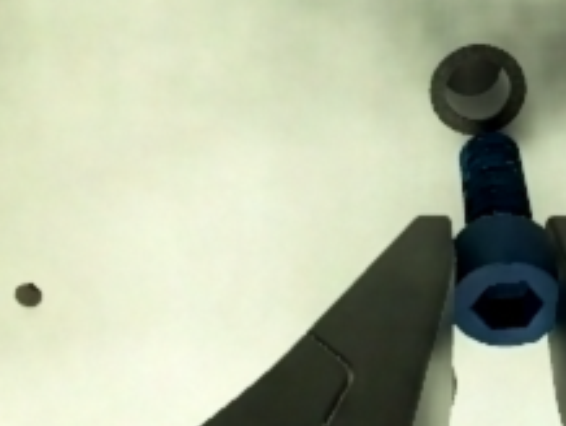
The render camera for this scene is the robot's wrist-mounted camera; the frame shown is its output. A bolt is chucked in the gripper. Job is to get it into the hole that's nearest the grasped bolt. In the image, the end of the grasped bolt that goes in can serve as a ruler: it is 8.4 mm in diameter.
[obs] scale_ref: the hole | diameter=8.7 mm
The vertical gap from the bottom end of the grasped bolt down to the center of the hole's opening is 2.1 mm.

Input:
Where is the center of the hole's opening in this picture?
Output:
[478, 90]
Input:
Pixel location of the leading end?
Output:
[489, 155]
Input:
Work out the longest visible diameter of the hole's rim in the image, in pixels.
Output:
66
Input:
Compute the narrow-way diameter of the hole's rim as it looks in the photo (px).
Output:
61
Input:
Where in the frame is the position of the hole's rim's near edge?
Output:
[468, 60]
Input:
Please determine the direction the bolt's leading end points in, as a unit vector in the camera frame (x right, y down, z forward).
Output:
[-0.02, -0.50, 0.87]
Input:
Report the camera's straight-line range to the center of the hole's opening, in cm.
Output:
12.4 cm
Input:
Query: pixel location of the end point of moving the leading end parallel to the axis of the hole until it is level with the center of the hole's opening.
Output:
[487, 149]
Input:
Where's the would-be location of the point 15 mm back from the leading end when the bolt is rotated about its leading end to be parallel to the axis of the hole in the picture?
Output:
[504, 206]
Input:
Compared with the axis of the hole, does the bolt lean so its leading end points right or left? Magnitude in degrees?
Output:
6 deg right
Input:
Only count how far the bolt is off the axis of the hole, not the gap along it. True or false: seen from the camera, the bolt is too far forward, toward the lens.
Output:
False
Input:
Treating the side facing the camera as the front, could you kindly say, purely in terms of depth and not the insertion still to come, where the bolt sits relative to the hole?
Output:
Behind it
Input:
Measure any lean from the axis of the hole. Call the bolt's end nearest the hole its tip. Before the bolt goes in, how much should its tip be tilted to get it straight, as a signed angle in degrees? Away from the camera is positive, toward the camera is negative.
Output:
+9°
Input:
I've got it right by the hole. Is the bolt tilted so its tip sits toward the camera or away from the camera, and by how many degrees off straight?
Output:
Tip toward the camera, 9°
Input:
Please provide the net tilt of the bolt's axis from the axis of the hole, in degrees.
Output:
11
